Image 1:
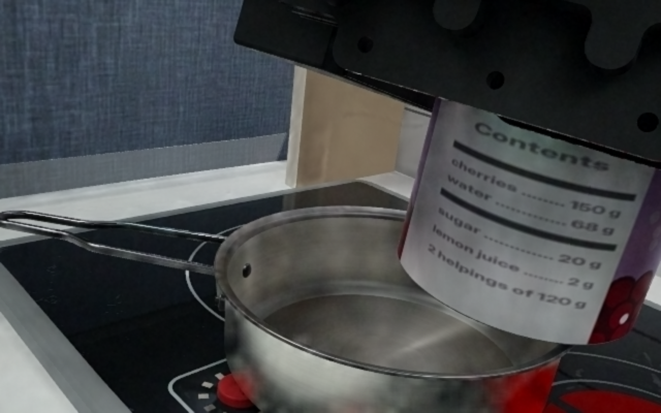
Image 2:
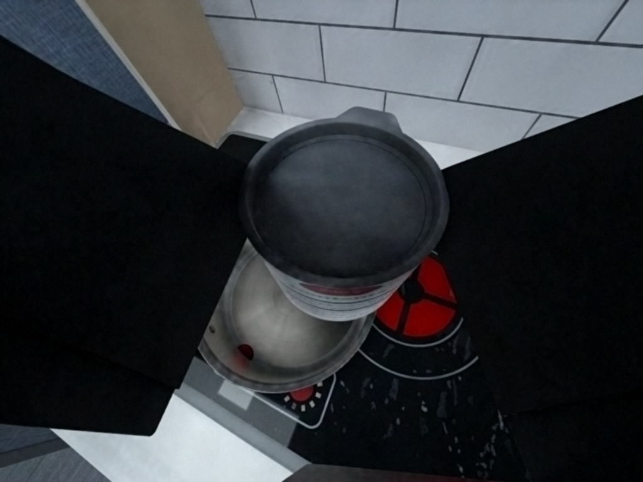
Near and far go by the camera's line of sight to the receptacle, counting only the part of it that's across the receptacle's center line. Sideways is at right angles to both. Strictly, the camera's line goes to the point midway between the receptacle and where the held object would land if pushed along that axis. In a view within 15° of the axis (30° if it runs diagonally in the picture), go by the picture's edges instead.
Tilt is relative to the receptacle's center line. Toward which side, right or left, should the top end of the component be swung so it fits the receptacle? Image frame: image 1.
left

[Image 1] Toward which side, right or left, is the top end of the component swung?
right

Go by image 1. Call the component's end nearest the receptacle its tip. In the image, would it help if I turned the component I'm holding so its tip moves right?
Yes

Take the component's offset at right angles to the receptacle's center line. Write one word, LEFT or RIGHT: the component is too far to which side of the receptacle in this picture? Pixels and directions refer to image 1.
RIGHT

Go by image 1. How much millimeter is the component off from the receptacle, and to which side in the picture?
30 mm to the right
